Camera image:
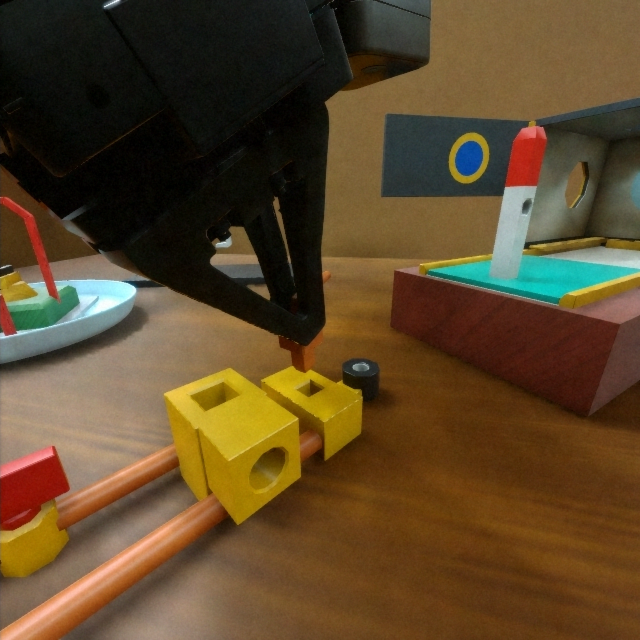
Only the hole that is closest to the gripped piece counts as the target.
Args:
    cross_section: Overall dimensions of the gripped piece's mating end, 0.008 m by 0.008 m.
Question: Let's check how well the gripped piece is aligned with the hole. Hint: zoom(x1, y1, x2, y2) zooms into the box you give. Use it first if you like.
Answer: zoom(250, 310, 350, 410)
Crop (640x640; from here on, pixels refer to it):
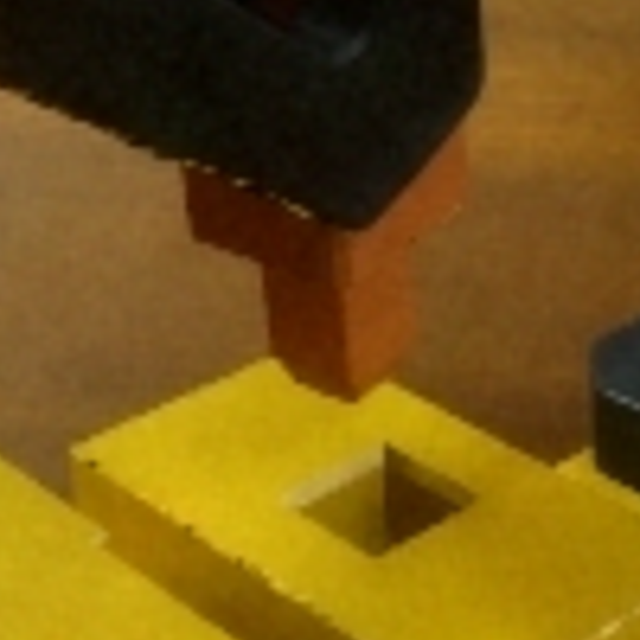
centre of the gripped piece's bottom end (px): [348, 377]
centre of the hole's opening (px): [379, 498]
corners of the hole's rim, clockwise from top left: [285, 498], [383, 448], [473, 497], [375, 552]
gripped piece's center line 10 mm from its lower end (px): [335, 261]
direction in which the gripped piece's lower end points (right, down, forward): [0.07, 0.91, 0.41]
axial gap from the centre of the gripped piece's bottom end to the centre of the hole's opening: 6.1 mm
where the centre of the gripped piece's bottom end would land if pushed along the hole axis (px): [351, 448]

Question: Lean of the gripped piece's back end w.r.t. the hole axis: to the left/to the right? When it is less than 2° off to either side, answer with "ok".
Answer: left

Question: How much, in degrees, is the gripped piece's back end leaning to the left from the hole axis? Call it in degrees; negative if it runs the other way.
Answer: 4

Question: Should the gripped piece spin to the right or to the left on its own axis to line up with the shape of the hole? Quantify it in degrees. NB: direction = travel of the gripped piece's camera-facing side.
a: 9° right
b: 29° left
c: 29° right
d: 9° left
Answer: d

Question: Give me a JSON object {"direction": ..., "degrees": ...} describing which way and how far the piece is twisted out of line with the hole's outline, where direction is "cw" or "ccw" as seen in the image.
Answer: {"direction": "ccw", "degrees": 9}

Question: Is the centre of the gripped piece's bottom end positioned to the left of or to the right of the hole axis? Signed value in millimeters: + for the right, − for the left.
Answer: -2.0

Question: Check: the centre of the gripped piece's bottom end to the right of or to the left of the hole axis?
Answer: left

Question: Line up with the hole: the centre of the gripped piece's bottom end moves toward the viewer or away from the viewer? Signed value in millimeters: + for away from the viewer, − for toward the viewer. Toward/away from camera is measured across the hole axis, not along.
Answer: -6.9

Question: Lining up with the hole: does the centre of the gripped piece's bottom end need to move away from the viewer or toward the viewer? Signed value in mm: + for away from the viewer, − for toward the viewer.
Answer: -6.9
